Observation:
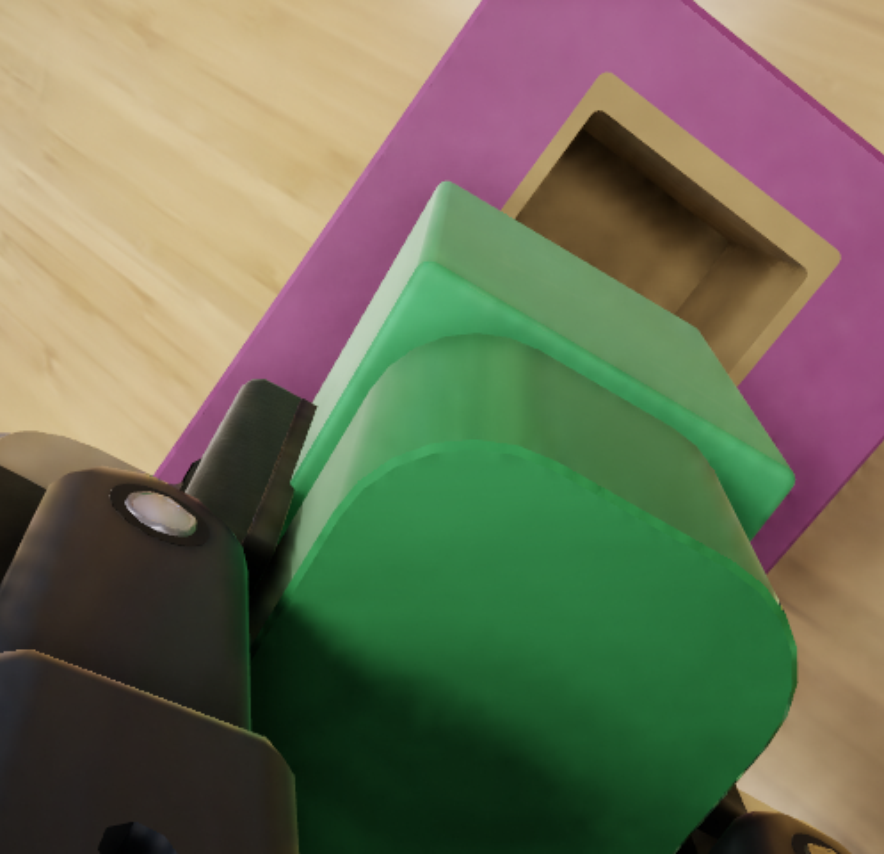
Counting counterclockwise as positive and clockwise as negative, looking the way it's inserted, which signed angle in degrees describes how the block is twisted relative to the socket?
6°

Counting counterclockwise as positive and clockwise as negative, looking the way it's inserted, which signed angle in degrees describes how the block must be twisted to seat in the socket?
-6°

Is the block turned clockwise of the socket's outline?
No.

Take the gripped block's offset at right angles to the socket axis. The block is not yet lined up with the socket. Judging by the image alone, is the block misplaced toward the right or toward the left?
Toward the left

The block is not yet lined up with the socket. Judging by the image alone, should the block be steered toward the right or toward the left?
Toward the right

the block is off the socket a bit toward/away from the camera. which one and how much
away, 4 mm

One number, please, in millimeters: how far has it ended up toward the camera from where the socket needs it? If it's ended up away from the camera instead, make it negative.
-4 mm

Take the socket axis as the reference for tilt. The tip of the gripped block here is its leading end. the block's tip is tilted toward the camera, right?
yes

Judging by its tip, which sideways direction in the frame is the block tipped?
Right

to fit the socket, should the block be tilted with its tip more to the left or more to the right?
left
